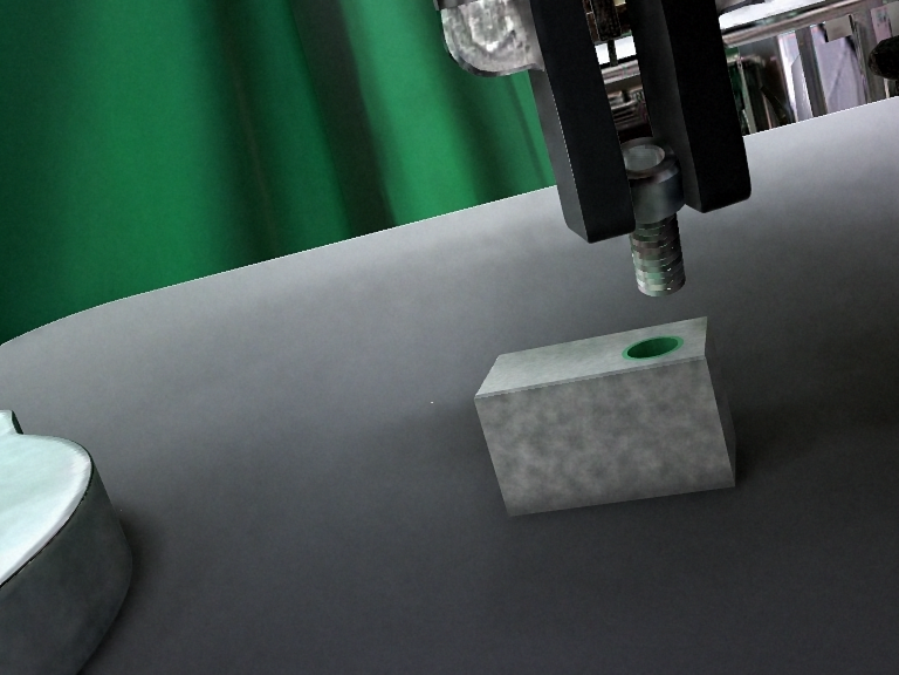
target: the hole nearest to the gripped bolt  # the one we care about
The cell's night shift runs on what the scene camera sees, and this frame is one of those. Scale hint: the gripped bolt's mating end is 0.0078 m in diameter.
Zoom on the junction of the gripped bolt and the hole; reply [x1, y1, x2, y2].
[510, 90, 870, 450]
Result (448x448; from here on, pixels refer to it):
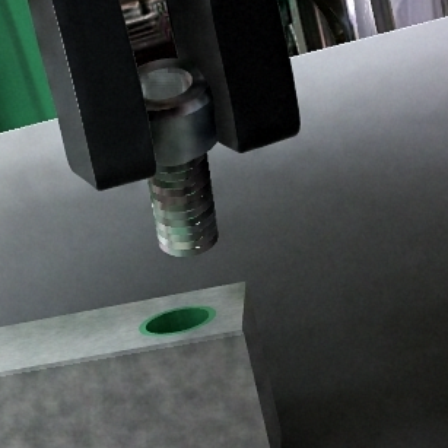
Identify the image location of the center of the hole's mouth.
(177, 320)
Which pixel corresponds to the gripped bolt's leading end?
(188, 237)
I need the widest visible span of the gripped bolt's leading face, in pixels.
61 px
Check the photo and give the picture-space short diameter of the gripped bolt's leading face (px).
38 px
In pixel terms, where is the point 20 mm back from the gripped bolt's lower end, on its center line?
(168, 112)
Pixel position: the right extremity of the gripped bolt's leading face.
(218, 231)
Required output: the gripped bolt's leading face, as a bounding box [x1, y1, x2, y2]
[158, 218, 218, 257]
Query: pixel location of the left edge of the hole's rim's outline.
(145, 328)
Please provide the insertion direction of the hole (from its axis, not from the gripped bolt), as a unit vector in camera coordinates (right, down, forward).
[0.28, 0.92, 0.27]
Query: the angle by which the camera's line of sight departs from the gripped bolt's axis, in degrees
51°
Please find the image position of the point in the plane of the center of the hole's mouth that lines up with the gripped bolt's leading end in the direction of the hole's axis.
(204, 305)
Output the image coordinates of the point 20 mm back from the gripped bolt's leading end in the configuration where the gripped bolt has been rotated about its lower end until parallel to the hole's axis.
(153, 91)
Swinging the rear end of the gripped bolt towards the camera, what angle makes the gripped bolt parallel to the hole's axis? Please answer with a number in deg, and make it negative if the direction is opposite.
-23
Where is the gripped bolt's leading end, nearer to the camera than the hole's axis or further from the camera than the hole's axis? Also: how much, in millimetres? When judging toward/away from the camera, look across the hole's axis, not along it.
further, 3.5 mm
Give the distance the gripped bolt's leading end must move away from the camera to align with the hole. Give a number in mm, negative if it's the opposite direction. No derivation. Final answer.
-3.5
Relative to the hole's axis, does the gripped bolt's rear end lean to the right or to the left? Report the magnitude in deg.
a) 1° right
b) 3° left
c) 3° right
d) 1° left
c
